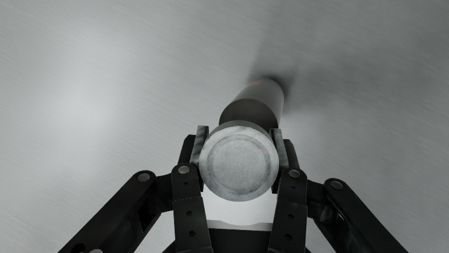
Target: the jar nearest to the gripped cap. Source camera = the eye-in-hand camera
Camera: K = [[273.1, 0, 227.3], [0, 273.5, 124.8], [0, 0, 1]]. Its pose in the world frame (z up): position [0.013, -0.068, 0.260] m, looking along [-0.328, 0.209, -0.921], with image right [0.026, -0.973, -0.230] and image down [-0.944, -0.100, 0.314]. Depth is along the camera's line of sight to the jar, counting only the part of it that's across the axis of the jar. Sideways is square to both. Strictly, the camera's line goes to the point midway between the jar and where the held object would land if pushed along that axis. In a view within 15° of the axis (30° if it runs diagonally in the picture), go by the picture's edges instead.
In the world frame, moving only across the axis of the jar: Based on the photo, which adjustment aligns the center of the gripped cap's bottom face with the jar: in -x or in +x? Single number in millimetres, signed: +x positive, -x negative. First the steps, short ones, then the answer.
Move right ≈ -2.3 mm, along [-0.36, -0.93, 0.00]
Move away from the camera ≈ -2.8 mm, along [-0.93, 0.36, 0.00]
x: -2.3 × -0.36 + -2.8 × -0.93 = 3.4 mm
=> 3.4
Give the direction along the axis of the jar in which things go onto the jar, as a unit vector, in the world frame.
[0.00, 0.00, -1.00]
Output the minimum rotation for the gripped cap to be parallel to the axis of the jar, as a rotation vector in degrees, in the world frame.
[-11, -5, 0]
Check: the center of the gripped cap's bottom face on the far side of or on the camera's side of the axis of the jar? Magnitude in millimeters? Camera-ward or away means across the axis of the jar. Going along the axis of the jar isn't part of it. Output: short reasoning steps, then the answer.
Leading end at (238, 156), jar at (247, 128)
Gap along the axis ≈ 37.0 mm
Pushed straight on, it lands at (249, 133)
Its miss has a component of 3.9 px away from the camera
Scale that way ≈ 1.39 px/mm
Offset = 3.9 / 1.39 = 2.8 mm
=> far side, 2.8 mm
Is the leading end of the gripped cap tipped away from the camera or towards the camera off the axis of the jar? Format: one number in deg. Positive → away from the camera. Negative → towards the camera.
9
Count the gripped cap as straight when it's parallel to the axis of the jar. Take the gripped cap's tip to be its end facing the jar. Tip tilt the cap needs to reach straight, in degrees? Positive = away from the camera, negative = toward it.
-9°
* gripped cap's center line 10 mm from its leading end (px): (238, 163)
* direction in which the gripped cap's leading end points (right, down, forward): [0.03, -0.25, 0.97]
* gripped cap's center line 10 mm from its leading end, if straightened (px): (234, 164)
